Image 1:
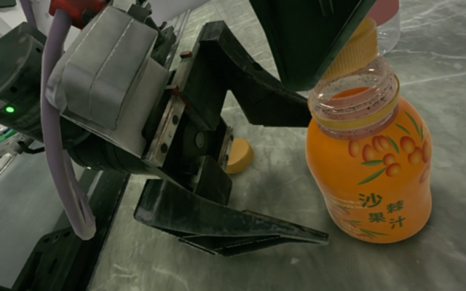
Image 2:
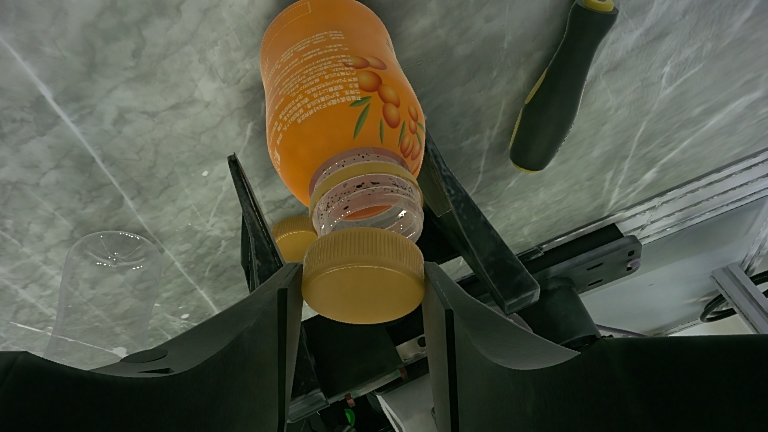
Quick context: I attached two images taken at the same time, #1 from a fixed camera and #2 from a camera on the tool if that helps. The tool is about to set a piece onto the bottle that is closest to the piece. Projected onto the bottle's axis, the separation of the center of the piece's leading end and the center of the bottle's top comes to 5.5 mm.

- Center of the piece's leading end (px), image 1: (329, 60)
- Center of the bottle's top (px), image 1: (345, 74)
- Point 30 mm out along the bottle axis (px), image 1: (331, 11)
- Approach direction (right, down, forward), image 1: [0.45, 0.64, 0.62]
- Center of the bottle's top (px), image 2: (374, 236)
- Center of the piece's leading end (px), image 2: (364, 264)
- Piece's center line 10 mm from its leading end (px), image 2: (363, 289)
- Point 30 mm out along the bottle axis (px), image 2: (395, 317)
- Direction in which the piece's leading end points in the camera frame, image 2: [-0.02, -0.76, 0.65]
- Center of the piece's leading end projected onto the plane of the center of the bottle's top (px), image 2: (360, 251)
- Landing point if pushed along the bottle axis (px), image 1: (332, 70)

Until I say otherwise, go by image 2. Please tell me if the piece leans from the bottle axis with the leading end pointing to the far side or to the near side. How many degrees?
Far side, 3°

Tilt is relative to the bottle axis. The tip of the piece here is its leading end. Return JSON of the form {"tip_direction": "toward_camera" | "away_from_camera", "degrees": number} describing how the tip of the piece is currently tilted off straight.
{"tip_direction": "away_from_camera", "degrees": 3}

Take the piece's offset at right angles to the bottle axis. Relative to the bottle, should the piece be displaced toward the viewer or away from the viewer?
Toward the viewer

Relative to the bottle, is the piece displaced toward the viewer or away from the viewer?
Away from the viewer

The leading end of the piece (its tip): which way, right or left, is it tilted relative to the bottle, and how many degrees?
Right, 12°

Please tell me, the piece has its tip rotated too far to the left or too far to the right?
Too far to the right.

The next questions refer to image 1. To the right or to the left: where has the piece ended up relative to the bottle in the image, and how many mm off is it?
To the left, 5 mm
